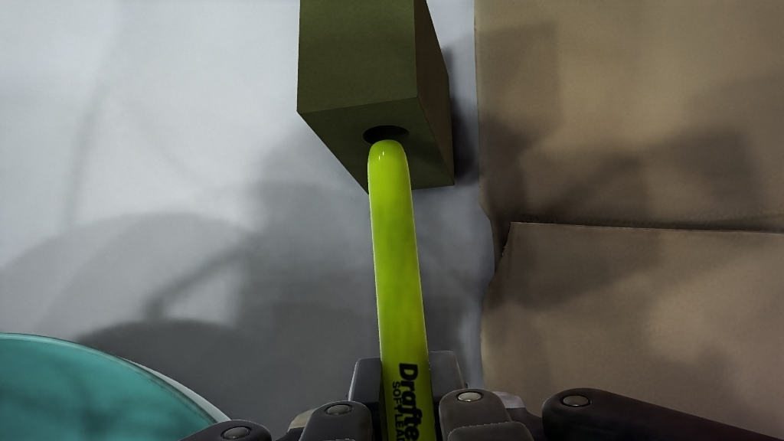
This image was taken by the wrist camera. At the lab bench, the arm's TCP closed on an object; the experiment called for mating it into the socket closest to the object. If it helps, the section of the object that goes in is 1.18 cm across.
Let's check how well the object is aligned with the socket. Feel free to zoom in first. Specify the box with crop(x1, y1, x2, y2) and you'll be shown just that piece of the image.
crop(290, 80, 490, 280)
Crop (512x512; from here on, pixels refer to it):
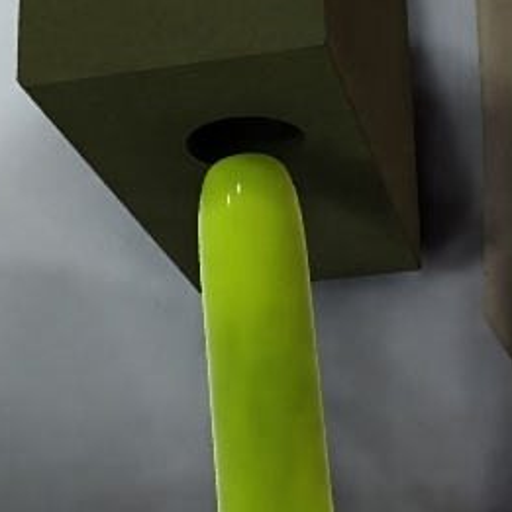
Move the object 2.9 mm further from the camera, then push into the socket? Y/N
No. Tilt the object's tail end 4° to the left, pivoting on its leading end. Then make that move, and push it straight in.
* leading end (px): (245, 166)
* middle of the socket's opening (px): (247, 144)
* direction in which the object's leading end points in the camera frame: [-0.09, -0.95, 0.31]
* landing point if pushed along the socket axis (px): (244, 133)
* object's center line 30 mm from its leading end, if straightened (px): (250, 426)
